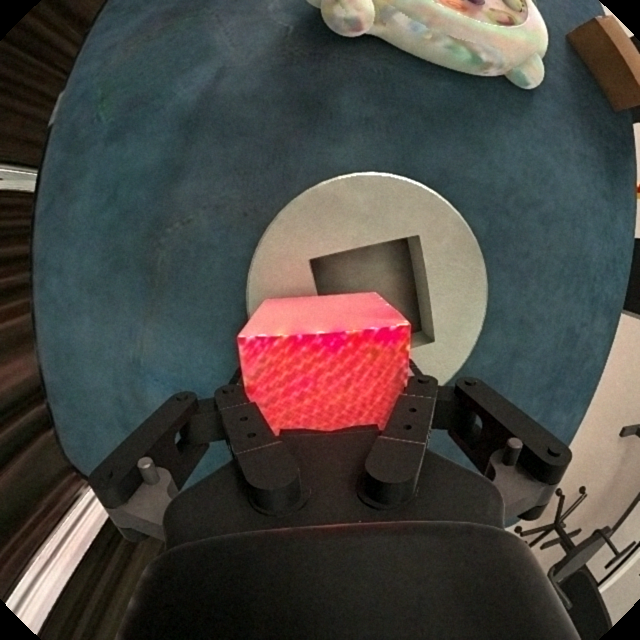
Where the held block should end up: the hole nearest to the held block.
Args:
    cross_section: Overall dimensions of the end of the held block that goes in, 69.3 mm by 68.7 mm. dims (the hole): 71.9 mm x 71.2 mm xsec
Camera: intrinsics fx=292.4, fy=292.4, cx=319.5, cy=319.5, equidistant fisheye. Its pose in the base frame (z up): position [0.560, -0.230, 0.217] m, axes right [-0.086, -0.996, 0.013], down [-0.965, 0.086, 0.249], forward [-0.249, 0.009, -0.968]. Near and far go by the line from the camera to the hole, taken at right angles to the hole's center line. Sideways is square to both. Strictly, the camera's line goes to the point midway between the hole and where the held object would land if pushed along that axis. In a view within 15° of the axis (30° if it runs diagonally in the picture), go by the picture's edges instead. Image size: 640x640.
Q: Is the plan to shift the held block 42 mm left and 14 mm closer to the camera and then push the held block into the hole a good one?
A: No. That move goes the wrong way. Turn the held block 10 degrees counterclockwise, as seen from its back end. Shift the held block 42 mm right and 14 mm closer to the camera. Then push it straight in.

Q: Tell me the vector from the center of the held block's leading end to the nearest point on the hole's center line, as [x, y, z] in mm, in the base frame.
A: [26.5, -35.4, 0.0]

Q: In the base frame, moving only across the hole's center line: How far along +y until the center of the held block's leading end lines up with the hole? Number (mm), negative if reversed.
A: -35
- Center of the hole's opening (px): (376, 303)
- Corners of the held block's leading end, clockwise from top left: (263, 299), (375, 292), (376, 392), (276, 399)
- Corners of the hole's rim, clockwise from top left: (306, 259), (419, 234), (436, 342), (333, 368)
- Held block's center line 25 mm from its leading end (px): (324, 365)
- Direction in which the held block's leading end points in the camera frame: [-0.01, -0.26, 0.97]
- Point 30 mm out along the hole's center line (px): (388, 314)
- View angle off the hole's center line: 16 degrees
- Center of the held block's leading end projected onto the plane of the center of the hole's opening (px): (323, 348)
